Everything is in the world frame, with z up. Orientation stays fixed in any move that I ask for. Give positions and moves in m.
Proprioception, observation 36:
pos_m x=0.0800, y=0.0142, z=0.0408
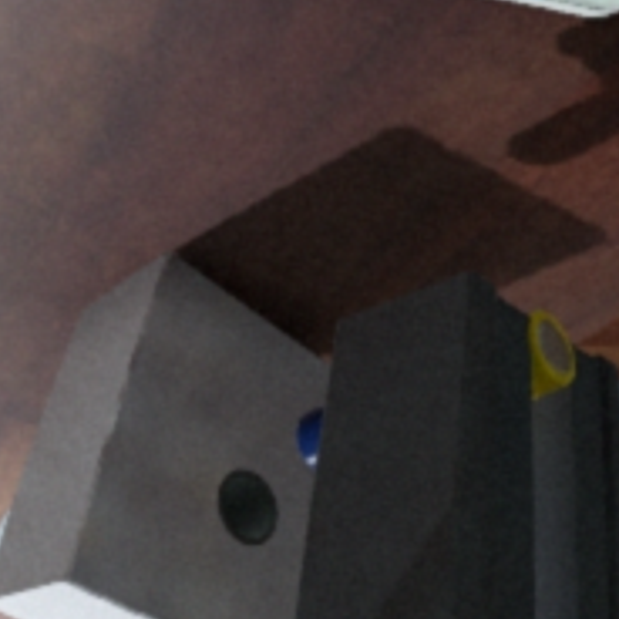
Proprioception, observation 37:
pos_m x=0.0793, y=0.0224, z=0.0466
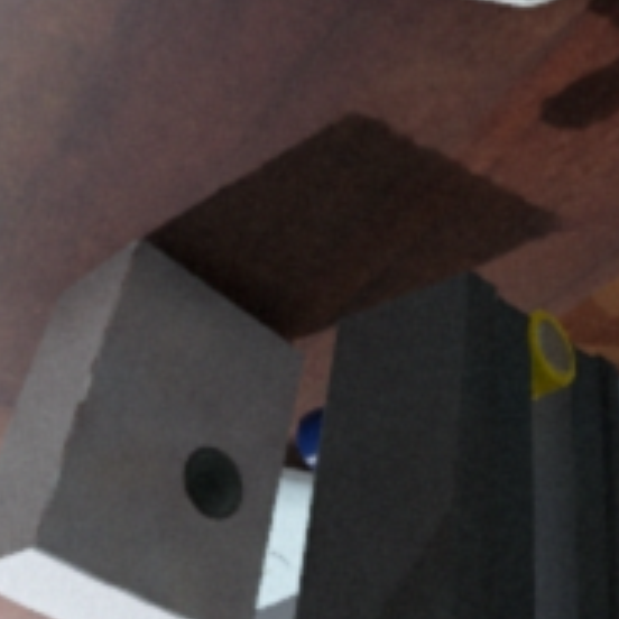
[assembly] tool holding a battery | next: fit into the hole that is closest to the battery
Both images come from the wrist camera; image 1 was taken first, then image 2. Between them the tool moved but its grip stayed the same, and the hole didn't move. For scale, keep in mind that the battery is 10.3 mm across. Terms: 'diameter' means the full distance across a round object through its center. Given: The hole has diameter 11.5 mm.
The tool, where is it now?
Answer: x=0.0793, y=0.0224, z=0.0466
